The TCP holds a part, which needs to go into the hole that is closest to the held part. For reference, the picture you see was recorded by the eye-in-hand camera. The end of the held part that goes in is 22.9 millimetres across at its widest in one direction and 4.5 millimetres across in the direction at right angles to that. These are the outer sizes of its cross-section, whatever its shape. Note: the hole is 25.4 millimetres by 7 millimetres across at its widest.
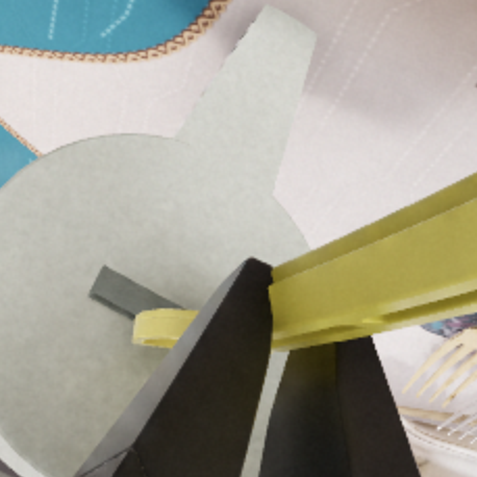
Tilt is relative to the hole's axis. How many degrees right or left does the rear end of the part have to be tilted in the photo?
2° right.
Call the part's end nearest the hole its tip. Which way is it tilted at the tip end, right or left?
right
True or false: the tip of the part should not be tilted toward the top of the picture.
True
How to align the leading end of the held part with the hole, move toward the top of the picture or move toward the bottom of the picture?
Up
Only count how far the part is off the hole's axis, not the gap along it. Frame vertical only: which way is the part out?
Toward the bottom
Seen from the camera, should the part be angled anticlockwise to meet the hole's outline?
No
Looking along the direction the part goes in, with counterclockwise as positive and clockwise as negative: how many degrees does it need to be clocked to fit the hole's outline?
-18°
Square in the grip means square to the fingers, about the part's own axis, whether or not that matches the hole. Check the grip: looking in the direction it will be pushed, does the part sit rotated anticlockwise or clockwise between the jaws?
It sits rotated anticlockwise between the jaws.
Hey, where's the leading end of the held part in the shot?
(187,340)
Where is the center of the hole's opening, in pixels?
(156,313)
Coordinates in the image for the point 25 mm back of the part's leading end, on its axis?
(232,327)
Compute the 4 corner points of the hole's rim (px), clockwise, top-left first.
(103,264), (223,328), (209,360), (87,296)
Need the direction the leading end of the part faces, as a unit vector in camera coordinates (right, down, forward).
[-0.38, 0.39, 0.84]
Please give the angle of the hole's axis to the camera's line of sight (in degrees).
21
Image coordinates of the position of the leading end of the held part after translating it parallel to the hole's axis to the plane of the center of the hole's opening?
(183,342)
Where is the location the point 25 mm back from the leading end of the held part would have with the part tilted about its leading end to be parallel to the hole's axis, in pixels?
(238,311)
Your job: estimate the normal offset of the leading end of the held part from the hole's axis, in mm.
7.3
